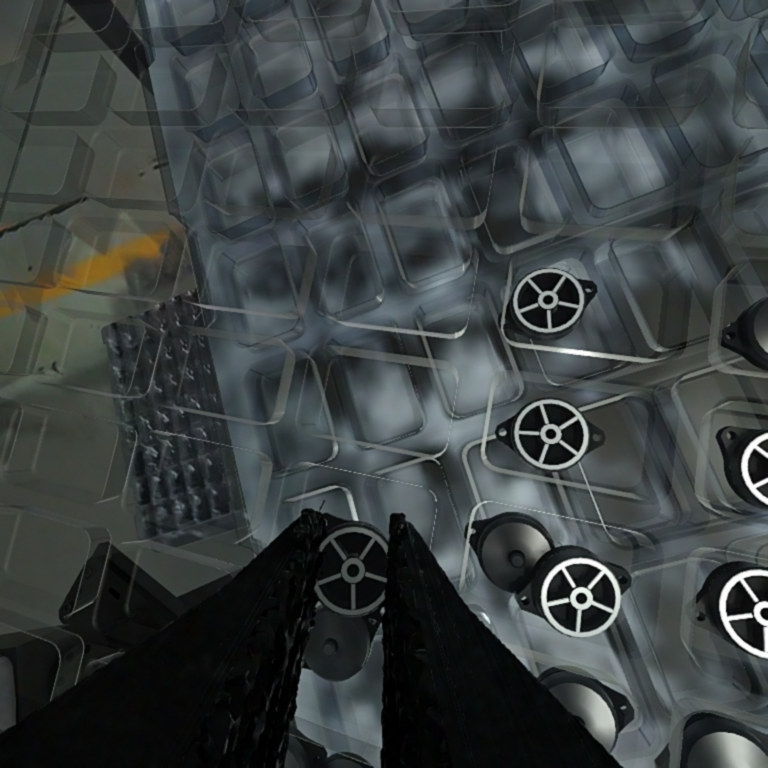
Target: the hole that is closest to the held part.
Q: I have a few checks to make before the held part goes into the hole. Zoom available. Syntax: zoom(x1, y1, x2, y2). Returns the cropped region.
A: zoom(190, 310, 570, 690)
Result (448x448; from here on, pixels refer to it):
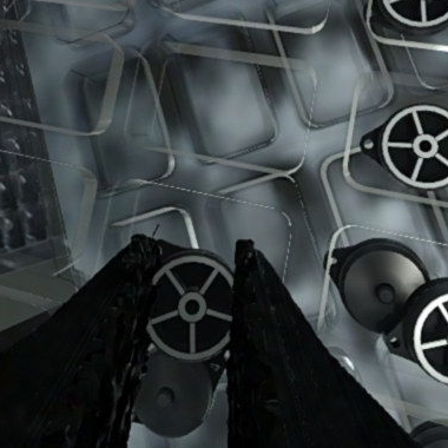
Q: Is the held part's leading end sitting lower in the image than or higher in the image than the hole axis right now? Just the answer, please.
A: lower
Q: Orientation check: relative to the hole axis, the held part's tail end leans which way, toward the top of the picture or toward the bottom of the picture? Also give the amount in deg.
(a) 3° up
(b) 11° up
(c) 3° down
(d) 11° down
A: a
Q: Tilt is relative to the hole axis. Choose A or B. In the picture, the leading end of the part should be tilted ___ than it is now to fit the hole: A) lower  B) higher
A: B
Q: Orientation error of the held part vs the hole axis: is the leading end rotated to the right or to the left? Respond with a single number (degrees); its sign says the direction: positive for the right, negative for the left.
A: -16
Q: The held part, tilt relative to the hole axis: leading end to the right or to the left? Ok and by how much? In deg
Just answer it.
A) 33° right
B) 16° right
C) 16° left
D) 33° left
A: C
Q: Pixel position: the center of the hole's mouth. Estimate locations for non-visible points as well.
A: [191, 252]
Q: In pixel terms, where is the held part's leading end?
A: [192, 300]
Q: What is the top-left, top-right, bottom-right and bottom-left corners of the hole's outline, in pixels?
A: [117, 174], [295, 211], [274, 340], [92, 290]
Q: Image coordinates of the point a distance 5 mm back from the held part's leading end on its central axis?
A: [192, 305]
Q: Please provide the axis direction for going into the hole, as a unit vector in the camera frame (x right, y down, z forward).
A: [0.23, 0.16, 0.96]
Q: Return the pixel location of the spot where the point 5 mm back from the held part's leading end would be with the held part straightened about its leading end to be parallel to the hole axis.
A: [184, 306]
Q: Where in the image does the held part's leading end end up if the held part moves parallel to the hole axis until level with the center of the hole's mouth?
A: [211, 285]
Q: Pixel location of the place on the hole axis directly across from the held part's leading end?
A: [170, 262]
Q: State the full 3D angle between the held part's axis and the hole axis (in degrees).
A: 16°
